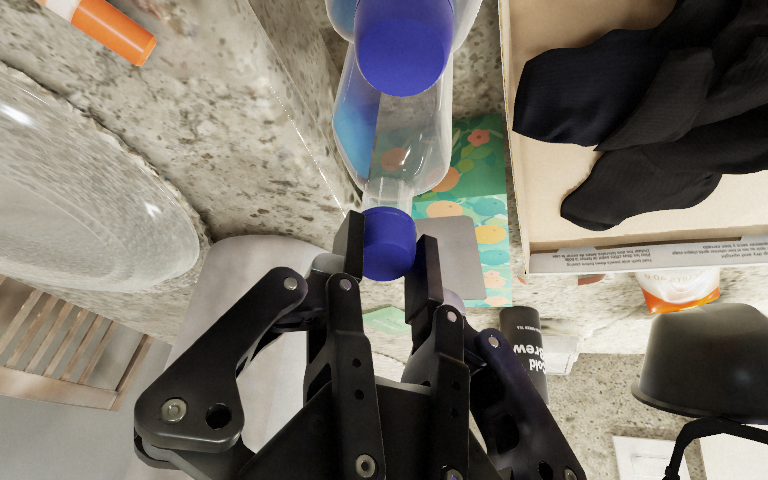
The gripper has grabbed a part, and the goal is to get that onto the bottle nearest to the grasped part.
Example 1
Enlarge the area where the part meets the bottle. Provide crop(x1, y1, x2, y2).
crop(330, 190, 450, 310)
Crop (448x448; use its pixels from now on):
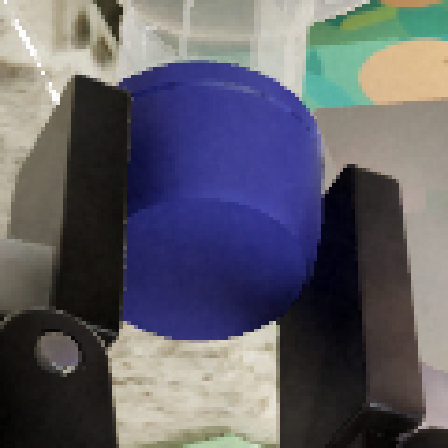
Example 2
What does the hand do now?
Tilt the part's rear end 5° to the left and 16° away from the viewer, pivoting on its leading end. Shift the part 2.2 mm away from the viewer. Then push it straight on.
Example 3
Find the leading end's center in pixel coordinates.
[198, 151]
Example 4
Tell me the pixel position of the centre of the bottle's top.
[203, 113]
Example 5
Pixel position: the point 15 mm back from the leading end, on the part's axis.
[199, 234]
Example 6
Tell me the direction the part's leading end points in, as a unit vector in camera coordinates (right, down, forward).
[-0.01, -0.69, 0.72]
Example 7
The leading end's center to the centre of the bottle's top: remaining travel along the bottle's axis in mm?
7.4 mm
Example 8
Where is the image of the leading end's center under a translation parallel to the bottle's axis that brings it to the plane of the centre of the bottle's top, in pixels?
[204, 103]
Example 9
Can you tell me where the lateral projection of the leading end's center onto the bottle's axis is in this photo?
[197, 160]
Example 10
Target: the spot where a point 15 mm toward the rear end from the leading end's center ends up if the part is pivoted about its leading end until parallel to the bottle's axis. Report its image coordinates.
[186, 253]
